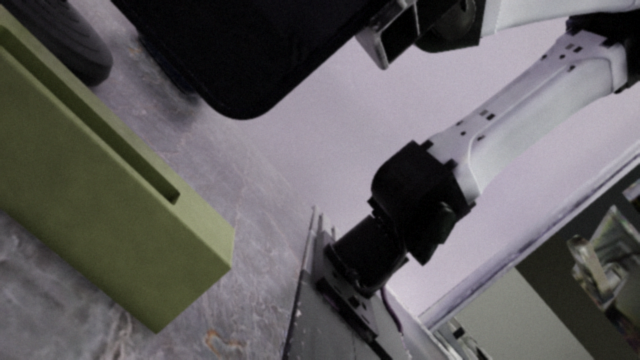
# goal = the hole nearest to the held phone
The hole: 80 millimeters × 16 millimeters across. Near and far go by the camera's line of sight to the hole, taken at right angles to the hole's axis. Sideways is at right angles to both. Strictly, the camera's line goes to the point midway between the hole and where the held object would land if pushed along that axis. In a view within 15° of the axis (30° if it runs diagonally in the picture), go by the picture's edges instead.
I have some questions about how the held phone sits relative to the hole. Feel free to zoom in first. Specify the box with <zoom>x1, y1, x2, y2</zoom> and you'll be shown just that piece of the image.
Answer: <zoom>0, 0, 300, 300</zoom>
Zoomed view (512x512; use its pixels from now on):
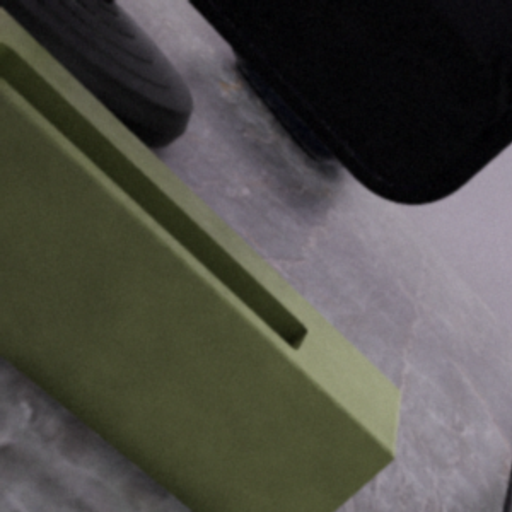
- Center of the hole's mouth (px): (154, 201)
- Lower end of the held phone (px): (278, 88)
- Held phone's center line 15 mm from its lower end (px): (331, 36)
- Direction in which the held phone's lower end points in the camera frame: [-0.76, 0.62, 0.20]
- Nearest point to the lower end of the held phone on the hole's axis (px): (275, 88)
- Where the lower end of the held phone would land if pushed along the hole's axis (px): (159, 199)

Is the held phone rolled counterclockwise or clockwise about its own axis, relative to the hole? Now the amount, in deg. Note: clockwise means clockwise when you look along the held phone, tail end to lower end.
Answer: Clockwise, 2°

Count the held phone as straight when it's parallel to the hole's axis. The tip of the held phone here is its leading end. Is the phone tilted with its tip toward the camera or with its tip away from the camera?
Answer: It's tilted 7° with its tip away from the camera.

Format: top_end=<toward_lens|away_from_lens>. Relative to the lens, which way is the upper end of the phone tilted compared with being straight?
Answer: top_end=toward_lens
